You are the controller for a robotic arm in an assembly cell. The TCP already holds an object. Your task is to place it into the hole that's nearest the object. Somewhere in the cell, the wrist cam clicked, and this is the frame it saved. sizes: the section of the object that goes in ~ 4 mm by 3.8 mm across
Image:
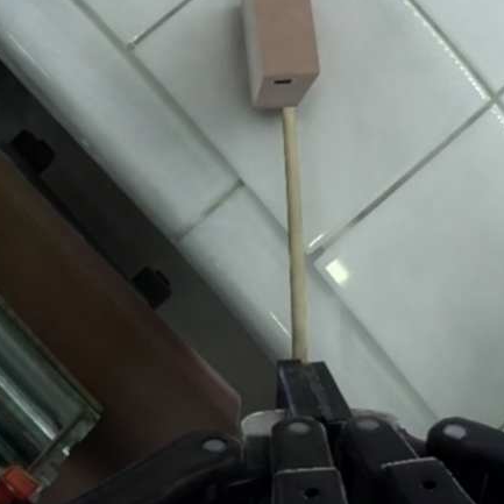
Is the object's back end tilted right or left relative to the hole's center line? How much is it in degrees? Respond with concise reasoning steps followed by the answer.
Leading end at (288, 109)
50 mm back along its center line: (297, 267)
If it were straight, that would be at (303, 268)
The difference has a component of 6.1 px left
At about 3.31 px/mm, that's 6.1 / 3.31 = 1.8 mm
Its back end leans asin(1.8 / 50) = 2° that way, so its leading end points right
Final answer: 2 degrees left

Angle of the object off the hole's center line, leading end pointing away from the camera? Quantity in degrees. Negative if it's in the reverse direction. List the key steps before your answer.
If it were straight, the object would be seen about 80° from end-on
It's seen about 65° from end-on
Its back end leans 80 - 65 = 15° closer to the camera, so its leading end points farther from the camera
Final answer: 15
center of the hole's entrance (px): (283, 81)
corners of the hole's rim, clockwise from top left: (274, 80), (293, 79), (291, 83), (273, 84)
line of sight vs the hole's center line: 77 degrees
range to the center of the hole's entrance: 19.2 cm
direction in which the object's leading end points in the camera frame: [-0.02, -0.98, 0.17]
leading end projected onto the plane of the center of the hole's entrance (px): (285, 81)
